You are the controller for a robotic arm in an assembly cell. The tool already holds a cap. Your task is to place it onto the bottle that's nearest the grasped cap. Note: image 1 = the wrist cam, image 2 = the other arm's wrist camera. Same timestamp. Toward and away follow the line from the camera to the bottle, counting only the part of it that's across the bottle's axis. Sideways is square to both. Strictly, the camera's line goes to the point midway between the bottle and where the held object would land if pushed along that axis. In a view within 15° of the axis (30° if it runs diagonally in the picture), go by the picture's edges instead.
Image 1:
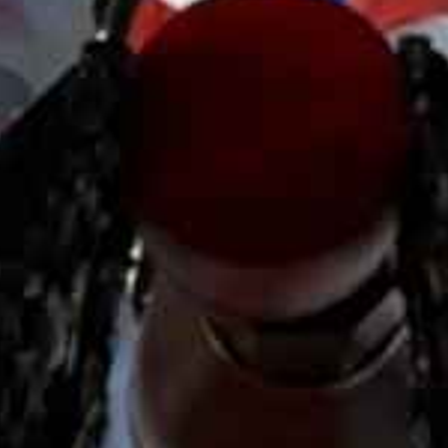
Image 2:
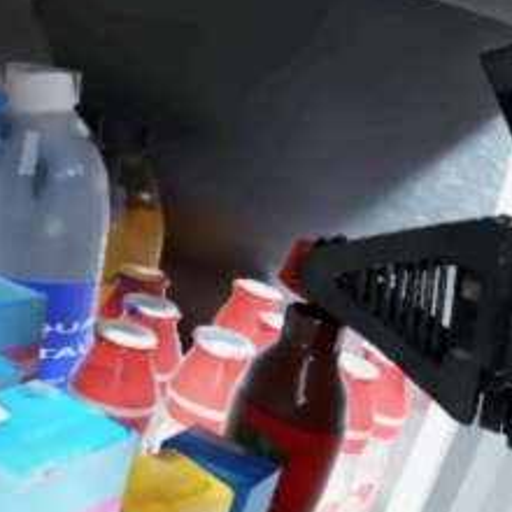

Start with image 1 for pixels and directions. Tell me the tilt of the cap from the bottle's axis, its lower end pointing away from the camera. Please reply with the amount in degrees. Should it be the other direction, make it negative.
+10
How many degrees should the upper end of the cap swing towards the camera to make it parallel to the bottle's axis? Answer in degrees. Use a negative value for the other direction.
-10
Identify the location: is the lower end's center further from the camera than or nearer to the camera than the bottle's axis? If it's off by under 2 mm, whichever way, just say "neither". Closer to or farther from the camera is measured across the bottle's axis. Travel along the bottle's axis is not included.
Further
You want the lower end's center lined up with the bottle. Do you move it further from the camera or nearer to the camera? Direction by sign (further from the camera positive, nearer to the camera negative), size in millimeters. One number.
-2.8
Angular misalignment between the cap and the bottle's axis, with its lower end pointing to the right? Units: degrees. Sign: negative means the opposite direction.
-1
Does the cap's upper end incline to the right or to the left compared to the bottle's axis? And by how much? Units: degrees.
Right, 1°
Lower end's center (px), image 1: [268, 166]
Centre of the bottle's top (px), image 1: [304, 226]
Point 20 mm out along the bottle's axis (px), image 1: [304, 128]
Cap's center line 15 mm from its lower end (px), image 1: [266, 112]
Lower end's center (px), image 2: [313, 293]
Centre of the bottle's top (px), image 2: [317, 313]
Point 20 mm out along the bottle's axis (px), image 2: [329, 266]
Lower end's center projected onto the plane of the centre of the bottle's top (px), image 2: [308, 312]
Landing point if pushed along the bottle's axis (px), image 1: [270, 204]
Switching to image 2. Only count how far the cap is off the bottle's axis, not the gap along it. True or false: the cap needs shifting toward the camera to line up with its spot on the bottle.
False
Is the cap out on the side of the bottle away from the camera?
No
